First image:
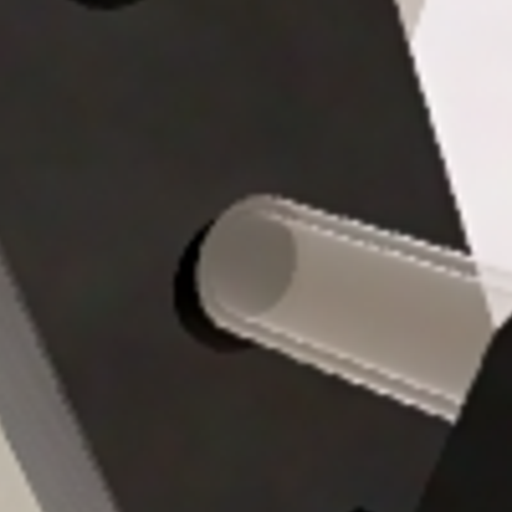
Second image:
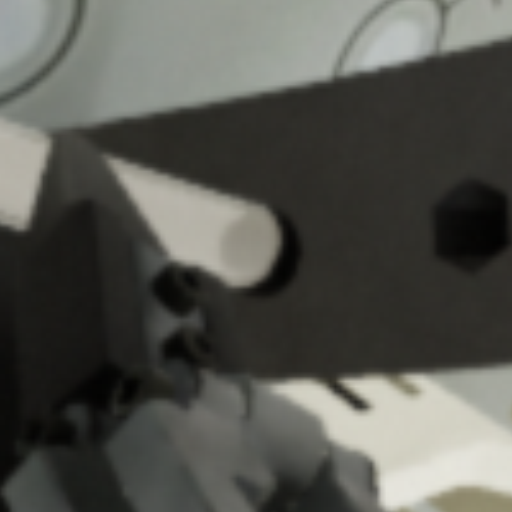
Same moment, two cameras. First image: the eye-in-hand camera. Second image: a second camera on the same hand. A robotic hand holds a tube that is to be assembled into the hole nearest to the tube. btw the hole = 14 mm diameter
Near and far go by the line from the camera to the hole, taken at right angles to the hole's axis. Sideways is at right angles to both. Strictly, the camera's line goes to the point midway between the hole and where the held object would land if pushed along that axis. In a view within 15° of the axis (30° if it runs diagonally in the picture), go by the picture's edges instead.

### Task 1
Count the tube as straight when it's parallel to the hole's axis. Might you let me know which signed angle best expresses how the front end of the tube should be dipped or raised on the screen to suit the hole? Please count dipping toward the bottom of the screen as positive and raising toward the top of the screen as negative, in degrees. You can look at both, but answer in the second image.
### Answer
-8.2°

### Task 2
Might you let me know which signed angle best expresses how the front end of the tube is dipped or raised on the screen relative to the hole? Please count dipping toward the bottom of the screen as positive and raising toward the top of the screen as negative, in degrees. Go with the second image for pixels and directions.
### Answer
+8.2°

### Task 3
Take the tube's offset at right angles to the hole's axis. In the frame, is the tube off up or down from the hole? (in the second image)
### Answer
up

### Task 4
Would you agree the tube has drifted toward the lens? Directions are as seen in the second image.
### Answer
No

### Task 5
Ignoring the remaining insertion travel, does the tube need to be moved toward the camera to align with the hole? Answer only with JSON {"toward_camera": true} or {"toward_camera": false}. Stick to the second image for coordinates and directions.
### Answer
{"toward_camera": true}
